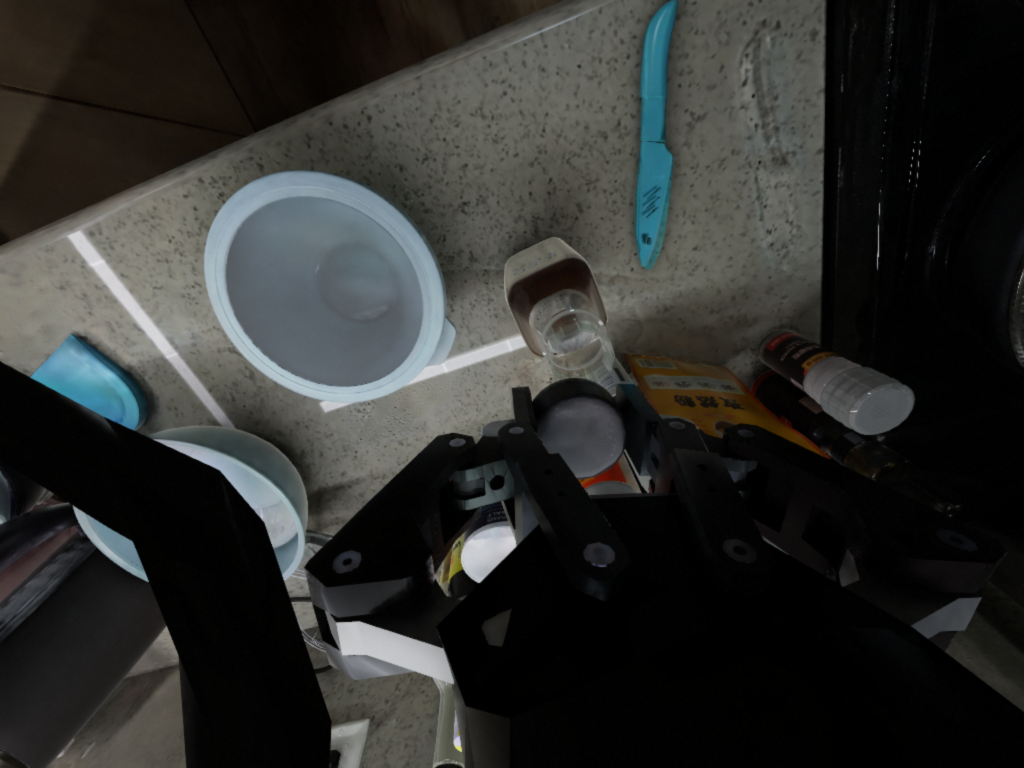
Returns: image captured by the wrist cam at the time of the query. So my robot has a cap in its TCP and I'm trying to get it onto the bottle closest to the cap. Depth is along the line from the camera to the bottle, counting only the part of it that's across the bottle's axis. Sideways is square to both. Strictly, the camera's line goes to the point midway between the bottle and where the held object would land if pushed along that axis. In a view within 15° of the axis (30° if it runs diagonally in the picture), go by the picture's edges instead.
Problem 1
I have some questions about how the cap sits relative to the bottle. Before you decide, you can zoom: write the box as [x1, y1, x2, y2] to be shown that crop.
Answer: [470, 290, 660, 480]
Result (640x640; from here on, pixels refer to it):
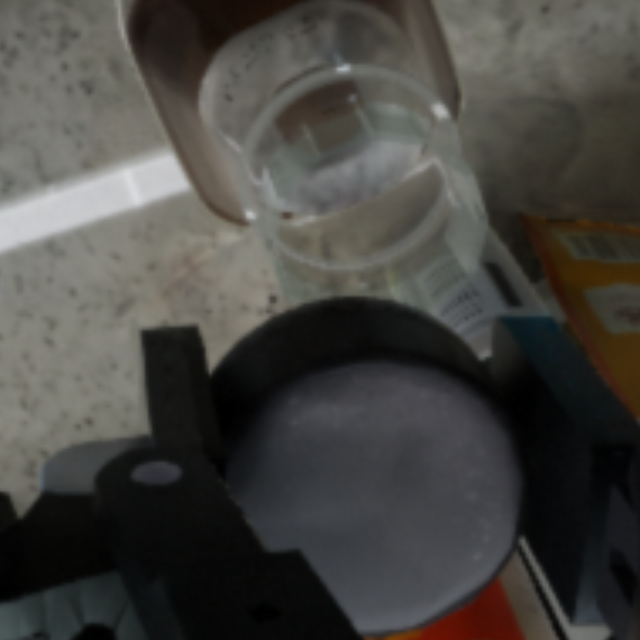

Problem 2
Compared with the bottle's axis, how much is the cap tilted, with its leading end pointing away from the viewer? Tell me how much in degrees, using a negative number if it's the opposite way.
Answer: 5

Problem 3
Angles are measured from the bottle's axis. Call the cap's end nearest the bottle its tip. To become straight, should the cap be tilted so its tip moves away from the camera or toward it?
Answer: It should be tilted so its tip moves toward the camera.
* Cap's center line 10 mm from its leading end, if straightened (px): [358, 481]
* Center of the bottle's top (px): [377, 237]
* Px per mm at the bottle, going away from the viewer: 5.8
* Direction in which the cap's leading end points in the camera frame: [-0.03, -0.35, 0.94]
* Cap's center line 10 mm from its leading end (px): [358, 474]

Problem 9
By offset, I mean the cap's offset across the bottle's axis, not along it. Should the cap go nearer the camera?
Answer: Yes

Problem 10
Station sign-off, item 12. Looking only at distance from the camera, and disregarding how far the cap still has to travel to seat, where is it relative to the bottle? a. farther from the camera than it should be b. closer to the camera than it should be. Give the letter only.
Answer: a

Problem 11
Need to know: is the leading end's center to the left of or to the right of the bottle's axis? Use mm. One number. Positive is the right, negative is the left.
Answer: -14.5

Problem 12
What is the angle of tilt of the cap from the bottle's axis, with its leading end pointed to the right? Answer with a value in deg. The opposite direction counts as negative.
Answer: -2

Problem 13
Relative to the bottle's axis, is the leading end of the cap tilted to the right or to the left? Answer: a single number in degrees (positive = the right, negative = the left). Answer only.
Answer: -2
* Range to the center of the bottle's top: 20.8 cm
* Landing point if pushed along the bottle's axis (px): [298, 294]
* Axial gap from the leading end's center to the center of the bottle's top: 43.0 mm
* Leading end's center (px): [344, 438]
